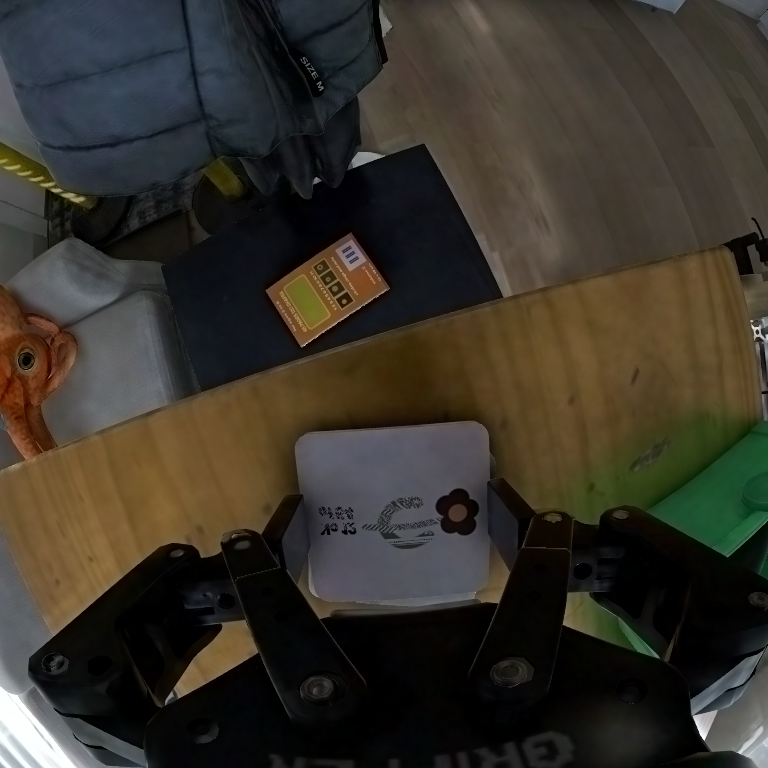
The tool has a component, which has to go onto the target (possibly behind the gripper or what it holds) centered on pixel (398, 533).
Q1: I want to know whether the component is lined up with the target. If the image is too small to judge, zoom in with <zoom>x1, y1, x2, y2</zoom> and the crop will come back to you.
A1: <zoom>100, 270, 520, 690</zoom>
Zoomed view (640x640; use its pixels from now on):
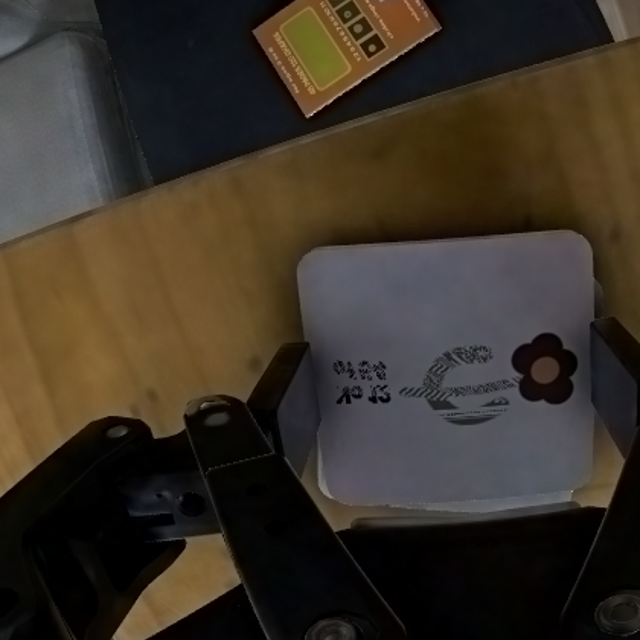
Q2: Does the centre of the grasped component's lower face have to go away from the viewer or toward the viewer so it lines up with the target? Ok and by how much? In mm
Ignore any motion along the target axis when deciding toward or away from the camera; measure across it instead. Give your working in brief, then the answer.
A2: Leading end at [452, 377], target at [454, 401]
Gap along the axis ≈ 2.4 mm
Pushed straight on, it lands at [452, 374]
Its miss has a component of 27.1 px toward the viewer
Scale that way ≈ 3.57 px/mm
Offset = 27.1 / 3.57 = 7.6 mm
Answer: away, 7.6 mm
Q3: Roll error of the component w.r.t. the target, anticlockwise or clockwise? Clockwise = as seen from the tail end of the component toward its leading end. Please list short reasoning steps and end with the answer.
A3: Across its leading end, its midline runs from [314, 383] to [590, 364]
Matched to the target, that would run from [313, 363] to [588, 384]
So it's rolled about 9° anticlockwise
Answer: anticlockwise
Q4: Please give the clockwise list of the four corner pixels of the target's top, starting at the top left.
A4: [323, 253], [610, 277], [567, 515], [315, 497]
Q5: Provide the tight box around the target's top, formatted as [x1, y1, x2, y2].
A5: [315, 253, 610, 515]
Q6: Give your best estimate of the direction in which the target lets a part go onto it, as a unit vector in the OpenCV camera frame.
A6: [0.02, -0.04, 1.00]
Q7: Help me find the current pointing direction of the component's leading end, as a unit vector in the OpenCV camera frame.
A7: [0.01, -0.05, 1.00]
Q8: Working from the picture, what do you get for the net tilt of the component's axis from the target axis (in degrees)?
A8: 1 degree
